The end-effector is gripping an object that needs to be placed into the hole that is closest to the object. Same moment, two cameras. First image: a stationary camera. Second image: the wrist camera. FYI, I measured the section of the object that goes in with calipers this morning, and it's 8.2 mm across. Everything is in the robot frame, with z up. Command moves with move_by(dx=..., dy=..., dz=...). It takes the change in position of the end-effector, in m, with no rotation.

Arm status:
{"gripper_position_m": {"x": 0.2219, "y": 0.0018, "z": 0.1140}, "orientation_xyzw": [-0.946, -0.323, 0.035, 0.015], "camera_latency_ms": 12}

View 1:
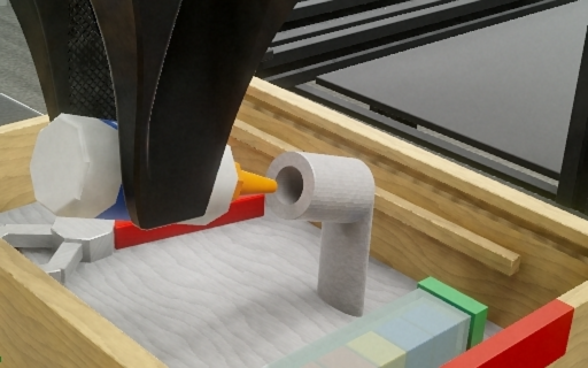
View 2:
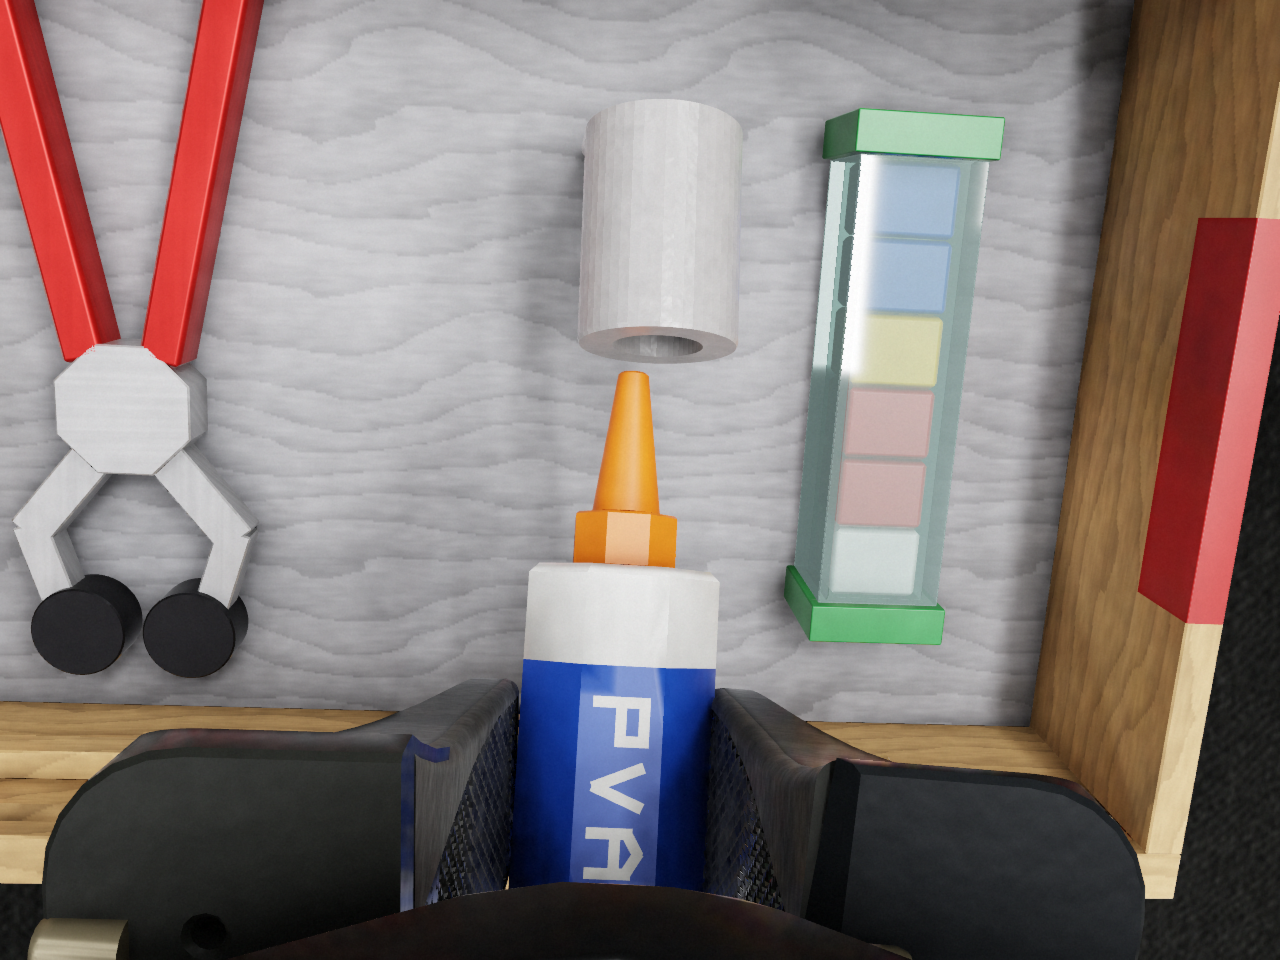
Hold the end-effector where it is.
move_by(dx=0.0000, dy=0.0000, dz=0.0000)
